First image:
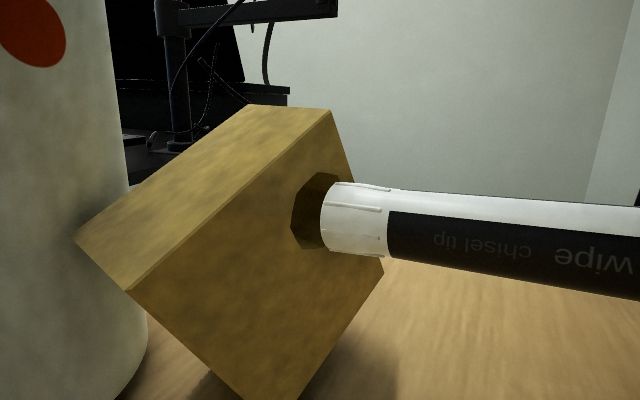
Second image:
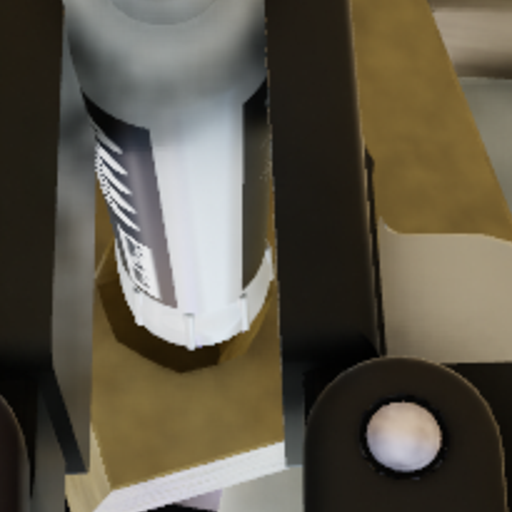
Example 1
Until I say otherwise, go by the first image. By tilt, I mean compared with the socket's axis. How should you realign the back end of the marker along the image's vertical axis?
Tilt it down
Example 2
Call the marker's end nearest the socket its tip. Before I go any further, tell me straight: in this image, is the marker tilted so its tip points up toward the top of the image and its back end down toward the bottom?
No
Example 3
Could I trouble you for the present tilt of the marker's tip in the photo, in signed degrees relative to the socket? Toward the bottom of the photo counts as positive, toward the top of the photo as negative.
+9°
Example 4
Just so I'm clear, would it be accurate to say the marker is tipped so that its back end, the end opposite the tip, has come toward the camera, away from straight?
No
